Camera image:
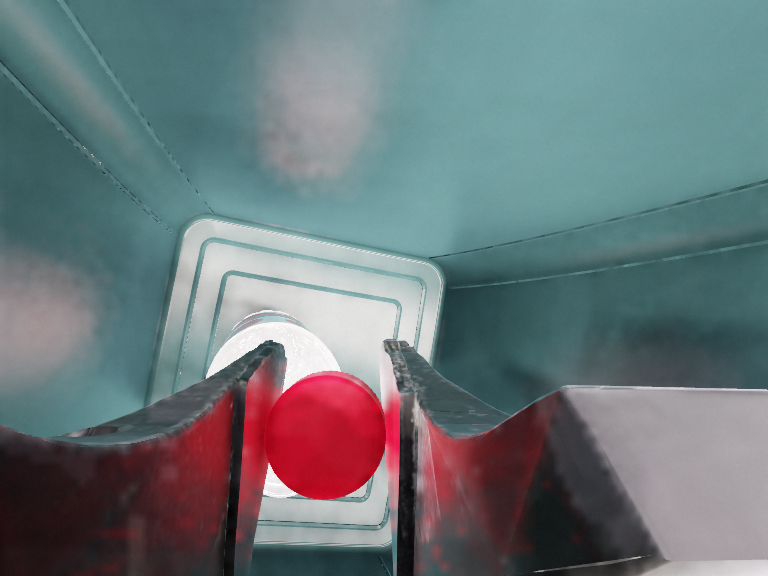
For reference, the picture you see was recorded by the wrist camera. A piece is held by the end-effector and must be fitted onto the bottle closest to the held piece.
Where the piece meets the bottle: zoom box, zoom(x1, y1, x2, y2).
zoom(190, 300, 450, 560)
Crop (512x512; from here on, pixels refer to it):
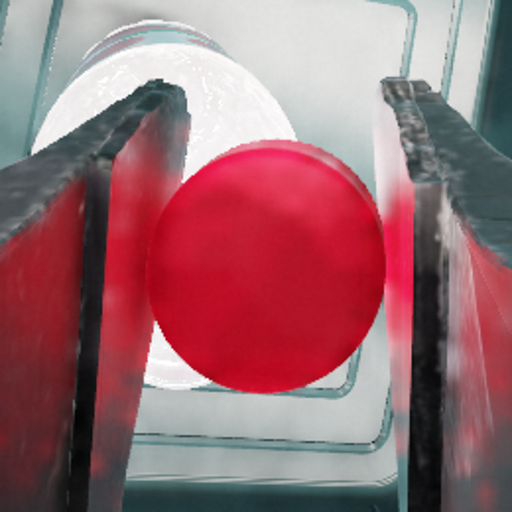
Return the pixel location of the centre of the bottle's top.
(187, 309)
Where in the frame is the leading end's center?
(275, 250)
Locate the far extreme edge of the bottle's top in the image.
(210, 385)
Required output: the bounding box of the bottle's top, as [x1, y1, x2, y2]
[102, 228, 267, 390]
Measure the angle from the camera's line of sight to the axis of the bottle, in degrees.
20 degrees
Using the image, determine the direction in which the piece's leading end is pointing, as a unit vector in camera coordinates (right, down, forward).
[-0.02, 0.09, 1.00]
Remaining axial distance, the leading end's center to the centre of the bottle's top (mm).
12.1 mm
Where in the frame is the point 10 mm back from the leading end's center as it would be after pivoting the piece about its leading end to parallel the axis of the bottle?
(286, 272)
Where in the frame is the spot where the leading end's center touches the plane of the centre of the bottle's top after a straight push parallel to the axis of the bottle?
(263, 227)
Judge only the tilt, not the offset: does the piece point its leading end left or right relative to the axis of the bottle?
Right
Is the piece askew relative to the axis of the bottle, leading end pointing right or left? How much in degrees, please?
Right, 11 degrees
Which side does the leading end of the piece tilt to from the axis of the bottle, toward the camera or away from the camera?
Away
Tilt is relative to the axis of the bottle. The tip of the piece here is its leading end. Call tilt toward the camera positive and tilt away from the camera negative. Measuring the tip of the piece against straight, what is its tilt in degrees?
-10°
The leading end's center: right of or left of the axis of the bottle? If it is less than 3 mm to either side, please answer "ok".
Right
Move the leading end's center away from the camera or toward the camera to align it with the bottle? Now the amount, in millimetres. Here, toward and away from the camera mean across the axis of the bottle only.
Away, 7.8 mm
